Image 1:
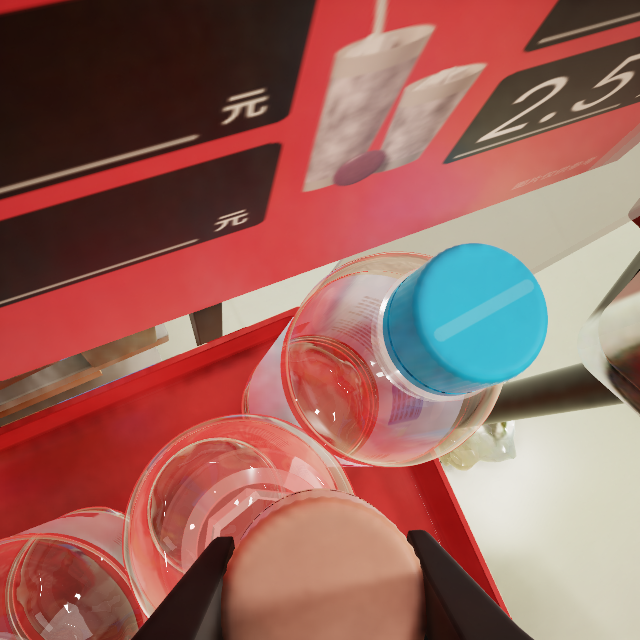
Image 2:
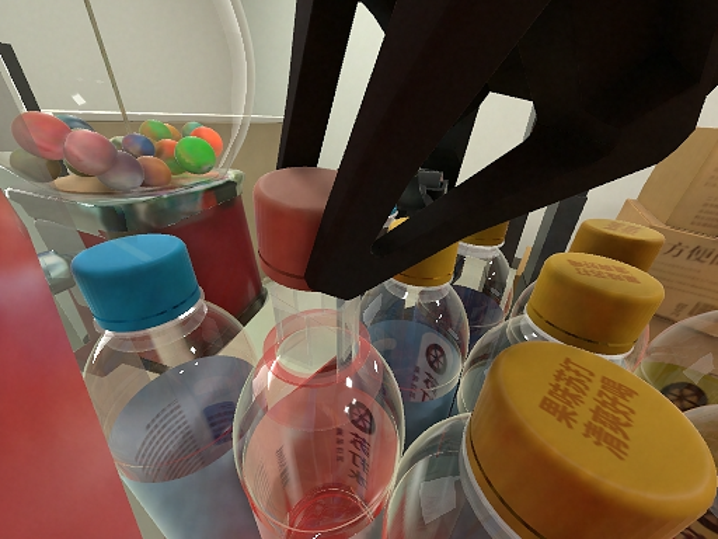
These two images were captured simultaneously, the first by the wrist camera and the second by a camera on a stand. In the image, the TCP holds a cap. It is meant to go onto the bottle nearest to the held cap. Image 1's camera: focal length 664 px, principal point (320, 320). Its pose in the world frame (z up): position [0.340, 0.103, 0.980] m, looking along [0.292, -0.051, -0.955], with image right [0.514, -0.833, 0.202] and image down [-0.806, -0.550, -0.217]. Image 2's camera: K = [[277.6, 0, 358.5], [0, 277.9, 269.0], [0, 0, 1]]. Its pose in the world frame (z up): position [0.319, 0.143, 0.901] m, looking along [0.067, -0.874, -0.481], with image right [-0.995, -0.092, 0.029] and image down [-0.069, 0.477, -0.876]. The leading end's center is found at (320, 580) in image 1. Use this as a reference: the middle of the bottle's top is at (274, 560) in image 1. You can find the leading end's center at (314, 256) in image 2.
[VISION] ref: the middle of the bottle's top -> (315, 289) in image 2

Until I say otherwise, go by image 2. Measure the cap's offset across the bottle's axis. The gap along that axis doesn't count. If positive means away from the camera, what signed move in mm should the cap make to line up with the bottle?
-7.3 mm
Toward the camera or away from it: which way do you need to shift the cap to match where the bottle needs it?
Toward
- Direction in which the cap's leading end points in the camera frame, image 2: [-0.12, 0.79, 0.60]
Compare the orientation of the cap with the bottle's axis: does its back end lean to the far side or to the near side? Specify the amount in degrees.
Near side, 9°
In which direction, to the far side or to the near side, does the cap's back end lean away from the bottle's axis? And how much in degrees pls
Near side, 9°
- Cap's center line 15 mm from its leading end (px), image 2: (316, 206)
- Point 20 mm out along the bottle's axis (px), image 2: (311, 217)
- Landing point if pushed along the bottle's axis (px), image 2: (315, 275)
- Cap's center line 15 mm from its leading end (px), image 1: (323, 599)
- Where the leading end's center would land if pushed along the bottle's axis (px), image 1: (313, 574)
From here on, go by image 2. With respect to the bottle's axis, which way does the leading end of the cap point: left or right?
Left
